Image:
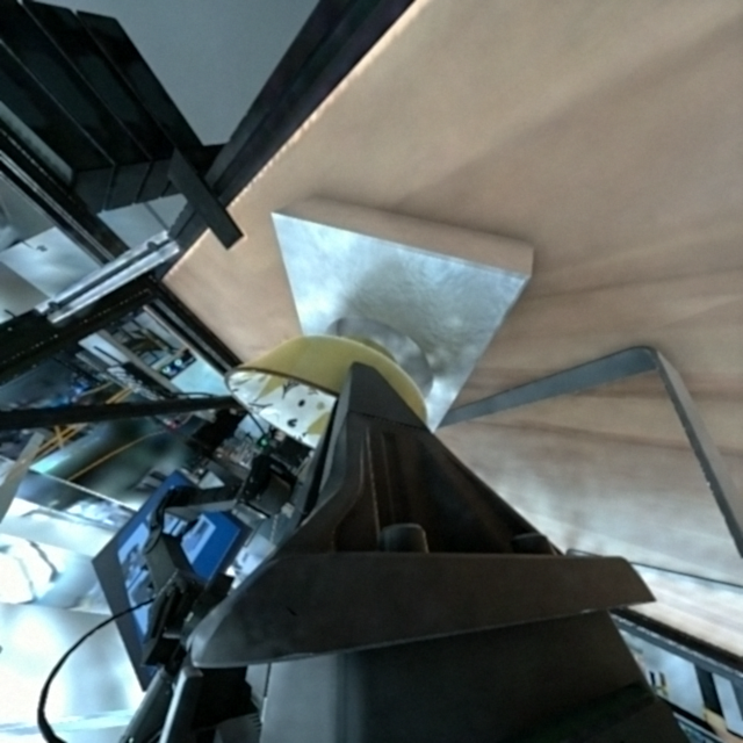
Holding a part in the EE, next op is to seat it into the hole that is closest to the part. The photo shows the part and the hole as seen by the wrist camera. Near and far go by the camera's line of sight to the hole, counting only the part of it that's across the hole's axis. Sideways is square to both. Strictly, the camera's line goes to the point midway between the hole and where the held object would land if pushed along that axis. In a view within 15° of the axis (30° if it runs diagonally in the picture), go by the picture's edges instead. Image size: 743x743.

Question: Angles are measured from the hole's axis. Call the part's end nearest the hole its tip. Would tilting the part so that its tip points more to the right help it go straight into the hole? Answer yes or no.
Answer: yes

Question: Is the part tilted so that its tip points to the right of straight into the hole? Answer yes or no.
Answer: no

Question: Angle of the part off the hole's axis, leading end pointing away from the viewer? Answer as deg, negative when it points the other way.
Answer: -3

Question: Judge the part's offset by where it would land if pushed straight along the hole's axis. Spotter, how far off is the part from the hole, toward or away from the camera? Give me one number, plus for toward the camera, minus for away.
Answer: +6.3 mm

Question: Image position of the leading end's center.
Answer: [365, 361]

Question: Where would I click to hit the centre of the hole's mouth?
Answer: [374, 367]

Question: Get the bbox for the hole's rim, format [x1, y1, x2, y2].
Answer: [323, 316, 433, 405]

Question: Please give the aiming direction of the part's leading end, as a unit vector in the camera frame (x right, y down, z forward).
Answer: [0.36, -0.78, 0.52]

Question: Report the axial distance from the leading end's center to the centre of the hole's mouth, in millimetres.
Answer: 4.2

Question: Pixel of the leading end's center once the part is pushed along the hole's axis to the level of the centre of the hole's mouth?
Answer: [368, 357]
